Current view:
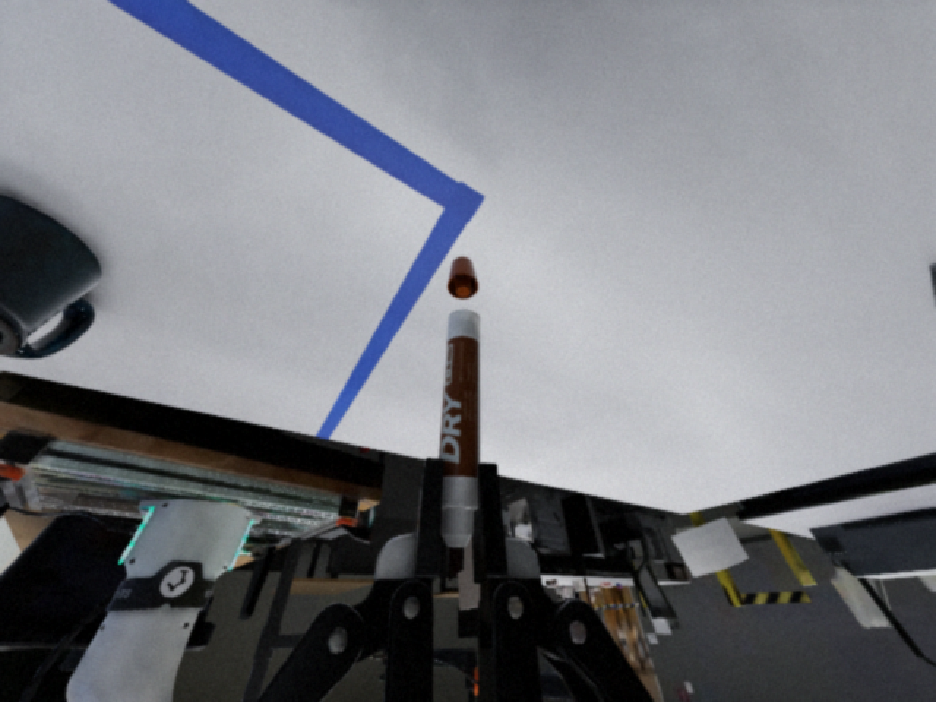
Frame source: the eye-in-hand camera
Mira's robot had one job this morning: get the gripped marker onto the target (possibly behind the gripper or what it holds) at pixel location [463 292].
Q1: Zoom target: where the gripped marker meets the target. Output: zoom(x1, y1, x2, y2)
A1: zoom(410, 230, 560, 380)
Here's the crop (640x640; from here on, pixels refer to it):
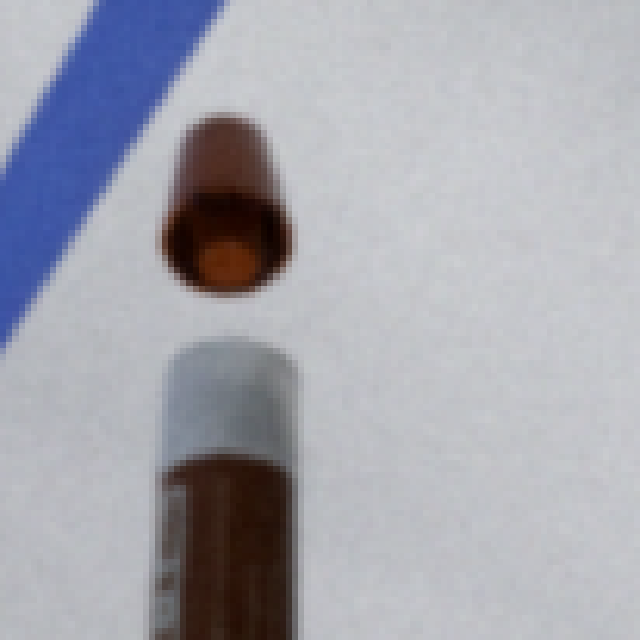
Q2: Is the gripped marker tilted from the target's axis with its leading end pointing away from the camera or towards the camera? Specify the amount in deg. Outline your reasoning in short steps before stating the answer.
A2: If it were straight, the gripped marker would be seen about 42° from end-on
It's seen about 53° from end-on
Its rear end leans 53 - 42 = 11° away from the camera, so its leading end points towards the camera
Final answer: towards, 11°
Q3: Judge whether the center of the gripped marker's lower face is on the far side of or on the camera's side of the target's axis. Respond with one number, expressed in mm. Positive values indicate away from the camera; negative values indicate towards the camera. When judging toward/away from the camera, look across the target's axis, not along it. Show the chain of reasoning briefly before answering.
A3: Leading end at (232, 379), target at (227, 266)
Gap along the axis ≈ 24.1 mm
Pushed straight on, it lands at (229, 265)
Its miss has a component of 0.5 px towards the camera
Scale that way ≈ 5.78 px/mm
Offset = 0.5 / 5.78 = 0.1 mm
Final answer: -0.1
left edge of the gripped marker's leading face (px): (163, 378)
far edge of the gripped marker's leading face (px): (233, 419)
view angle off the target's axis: 37°
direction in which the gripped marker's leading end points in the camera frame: [0.02, -0.86, 0.51]
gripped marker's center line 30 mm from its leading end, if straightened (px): (236, 557)
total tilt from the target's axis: 11°
